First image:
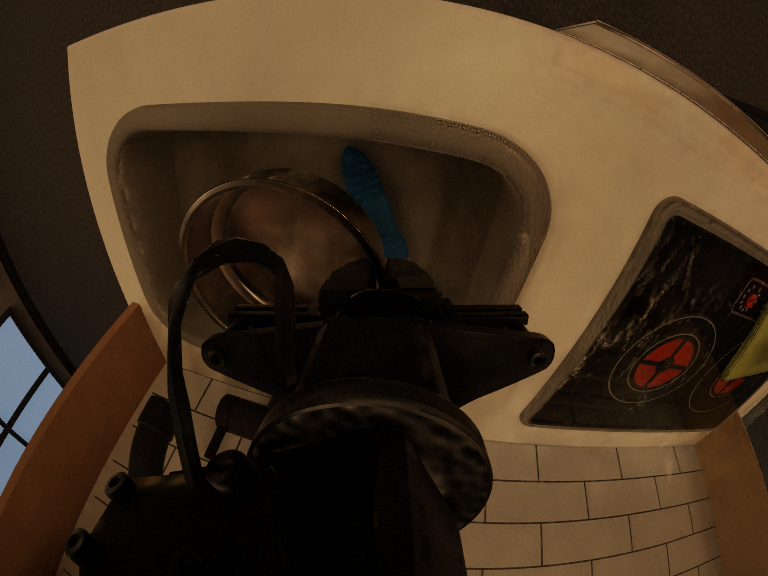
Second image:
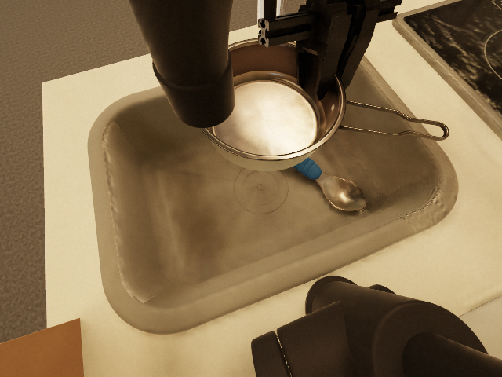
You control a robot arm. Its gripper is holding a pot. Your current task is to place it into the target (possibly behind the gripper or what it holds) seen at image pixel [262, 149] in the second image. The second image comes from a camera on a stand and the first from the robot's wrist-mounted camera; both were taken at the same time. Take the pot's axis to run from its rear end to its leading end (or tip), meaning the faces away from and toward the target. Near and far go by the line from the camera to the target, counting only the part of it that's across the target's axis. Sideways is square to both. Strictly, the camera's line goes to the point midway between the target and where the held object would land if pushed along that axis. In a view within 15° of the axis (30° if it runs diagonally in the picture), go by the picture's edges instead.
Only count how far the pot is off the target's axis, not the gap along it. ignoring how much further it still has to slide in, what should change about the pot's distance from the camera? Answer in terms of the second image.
make it closer
